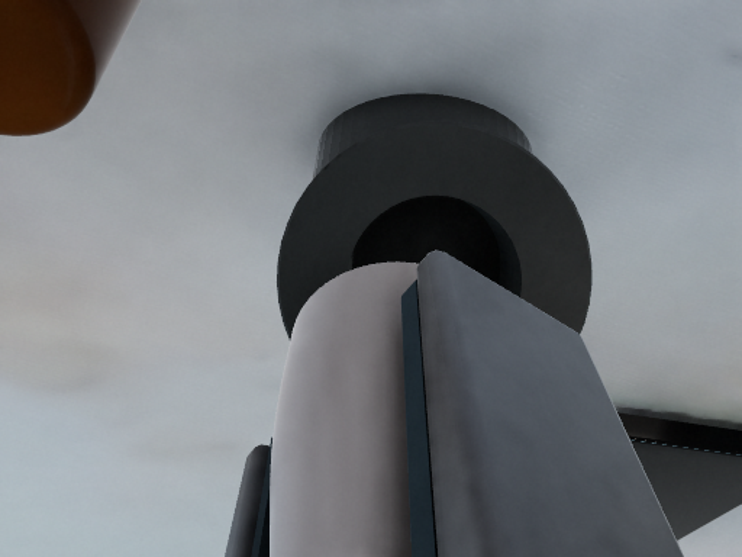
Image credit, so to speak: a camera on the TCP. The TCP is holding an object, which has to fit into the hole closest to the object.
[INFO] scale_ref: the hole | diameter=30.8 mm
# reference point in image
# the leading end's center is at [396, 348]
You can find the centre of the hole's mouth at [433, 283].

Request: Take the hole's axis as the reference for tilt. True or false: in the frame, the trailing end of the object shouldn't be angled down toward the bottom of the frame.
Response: True

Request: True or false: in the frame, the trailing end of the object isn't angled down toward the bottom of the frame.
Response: False

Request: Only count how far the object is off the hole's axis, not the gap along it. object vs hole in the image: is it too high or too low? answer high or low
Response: low

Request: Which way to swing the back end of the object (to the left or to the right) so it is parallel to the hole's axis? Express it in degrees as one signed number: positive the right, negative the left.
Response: 0
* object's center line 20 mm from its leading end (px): [397, 459]
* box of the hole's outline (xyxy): [346, 195, 521, 368]
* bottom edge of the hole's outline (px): [432, 368]
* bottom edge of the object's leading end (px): [394, 423]
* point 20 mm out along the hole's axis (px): [443, 306]
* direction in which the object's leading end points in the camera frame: [0.02, -0.56, 0.83]
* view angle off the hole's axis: 11 deg
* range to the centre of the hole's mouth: 11.9 cm

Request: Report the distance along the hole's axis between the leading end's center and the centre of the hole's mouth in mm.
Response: Can't tell exactly from nearly end-on: roughly 14 to 27 mm. A side view would help.
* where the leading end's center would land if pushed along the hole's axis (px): [393, 311]
